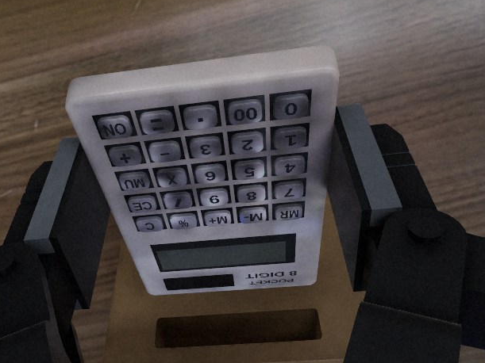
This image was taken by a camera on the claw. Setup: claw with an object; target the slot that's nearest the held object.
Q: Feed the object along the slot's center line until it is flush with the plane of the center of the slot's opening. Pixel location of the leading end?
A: [236, 329]

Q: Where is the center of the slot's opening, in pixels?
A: [235, 328]

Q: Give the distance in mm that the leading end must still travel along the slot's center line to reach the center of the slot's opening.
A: 28.1 mm

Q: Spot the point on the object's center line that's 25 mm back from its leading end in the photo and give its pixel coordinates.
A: [222, 240]

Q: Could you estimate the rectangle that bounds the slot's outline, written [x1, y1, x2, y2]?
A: [154, 308, 323, 348]

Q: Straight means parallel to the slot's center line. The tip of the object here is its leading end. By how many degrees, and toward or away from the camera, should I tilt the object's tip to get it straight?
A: 11 degrees, toward the camera.

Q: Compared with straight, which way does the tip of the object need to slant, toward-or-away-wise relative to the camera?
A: Toward the camera

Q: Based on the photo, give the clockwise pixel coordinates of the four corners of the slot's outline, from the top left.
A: [156, 318], [317, 308], [323, 339], [154, 348]

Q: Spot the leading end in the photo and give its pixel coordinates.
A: [229, 281]

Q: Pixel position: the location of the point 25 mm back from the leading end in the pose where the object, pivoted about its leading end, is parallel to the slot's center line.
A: [222, 228]
